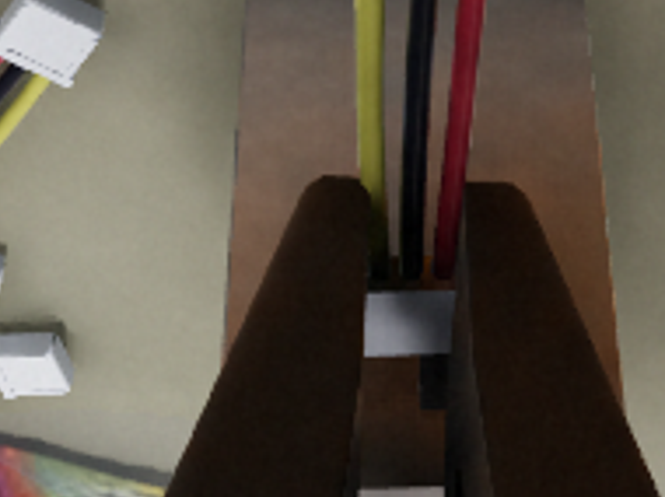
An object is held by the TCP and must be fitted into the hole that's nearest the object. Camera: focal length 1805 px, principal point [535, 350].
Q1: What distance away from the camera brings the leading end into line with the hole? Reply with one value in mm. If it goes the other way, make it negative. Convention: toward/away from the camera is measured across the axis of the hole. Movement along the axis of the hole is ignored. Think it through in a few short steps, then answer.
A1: Leading end at [406, 340], hole at [487, 378]
Gap along the axis ≈ 5.9 mm
Pushed straight in, it lands at [408, 396]
Its miss has a component of 17.8 px nearer to the camera
Scale that way ≈ 13.08 px/mm
Offset = 17.8 / 13.08 = 1.4 mm
=> 1.4
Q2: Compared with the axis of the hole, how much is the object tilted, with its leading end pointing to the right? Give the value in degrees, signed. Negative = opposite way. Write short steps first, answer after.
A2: Leading end at [406, 340]
20 mm back along its center line: [423, 103]
If it were straight, that would be at [397, 103]
The difference has a component of 26.1 px to the right
At about 19.79 px/mm, that's 26.1 / 19.79 = 1.3 mm
Its rear end leans asin(1.3 / 20) = 4° that way, so its leading end points to the left
=> -4
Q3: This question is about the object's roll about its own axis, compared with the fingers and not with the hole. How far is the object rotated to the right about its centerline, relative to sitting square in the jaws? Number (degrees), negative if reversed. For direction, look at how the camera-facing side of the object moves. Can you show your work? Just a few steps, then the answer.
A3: Across its leading end, its midline runs from [354, 342] to [458, 338]
Square in the fingers, that would run from [353, 338] to [458, 342]
So it's rolled about 5° to the right
=> 5
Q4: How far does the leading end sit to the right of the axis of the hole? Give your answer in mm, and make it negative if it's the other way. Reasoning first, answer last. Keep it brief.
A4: Leading end at [406, 340], hole at [487, 378]
Gap along the axis ≈ 5.9 mm
Pushed straight in, it lands at [408, 396]
Its miss has a component of 79.6 px to the left
Scale that way ≈ 16.05 px/mm
Offset = 79.6 / 16.05 = 5.0 mm
=> -5.0
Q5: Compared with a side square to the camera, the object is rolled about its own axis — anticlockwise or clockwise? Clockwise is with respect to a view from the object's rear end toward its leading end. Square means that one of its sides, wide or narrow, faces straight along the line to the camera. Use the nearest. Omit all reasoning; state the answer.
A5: anticlockwise
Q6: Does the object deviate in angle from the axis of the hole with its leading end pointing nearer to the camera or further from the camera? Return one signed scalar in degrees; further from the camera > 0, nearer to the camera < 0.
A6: 0
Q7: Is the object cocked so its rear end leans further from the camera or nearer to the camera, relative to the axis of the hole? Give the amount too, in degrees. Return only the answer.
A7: 0°
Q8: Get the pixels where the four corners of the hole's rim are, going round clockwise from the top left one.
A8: [417, 350], [555, 347], [559, 407], [418, 410]
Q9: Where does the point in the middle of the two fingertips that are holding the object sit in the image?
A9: [412, 243]
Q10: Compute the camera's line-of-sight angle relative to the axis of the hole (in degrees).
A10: 36
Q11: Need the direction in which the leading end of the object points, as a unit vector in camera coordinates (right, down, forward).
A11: [-0.10, 0.60, 0.80]
